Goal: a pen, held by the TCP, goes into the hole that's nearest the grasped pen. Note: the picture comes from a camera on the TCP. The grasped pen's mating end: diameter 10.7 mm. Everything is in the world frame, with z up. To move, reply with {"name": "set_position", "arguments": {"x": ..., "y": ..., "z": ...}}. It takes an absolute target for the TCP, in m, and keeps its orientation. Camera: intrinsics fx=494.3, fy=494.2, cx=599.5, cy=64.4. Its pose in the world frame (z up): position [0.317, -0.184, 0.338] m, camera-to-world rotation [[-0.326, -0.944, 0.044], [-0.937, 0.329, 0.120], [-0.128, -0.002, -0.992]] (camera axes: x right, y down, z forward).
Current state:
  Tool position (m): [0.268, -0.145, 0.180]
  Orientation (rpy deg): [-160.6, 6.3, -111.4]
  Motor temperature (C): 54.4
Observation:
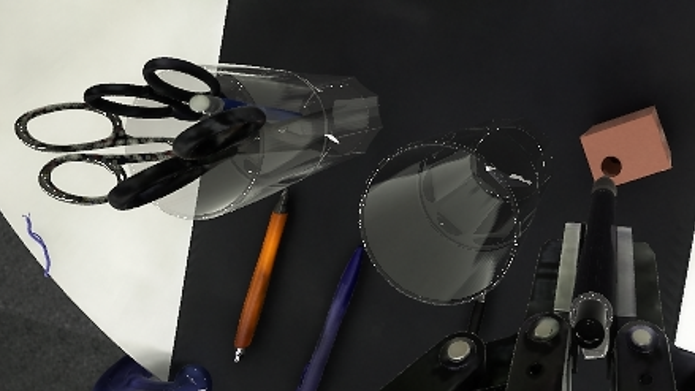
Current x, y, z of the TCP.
[0.268, -0.145, 0.180]
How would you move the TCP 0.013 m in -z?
{"name": "set_position", "arguments": {"x": 0.268, "y": -0.145, "z": 0.167}}
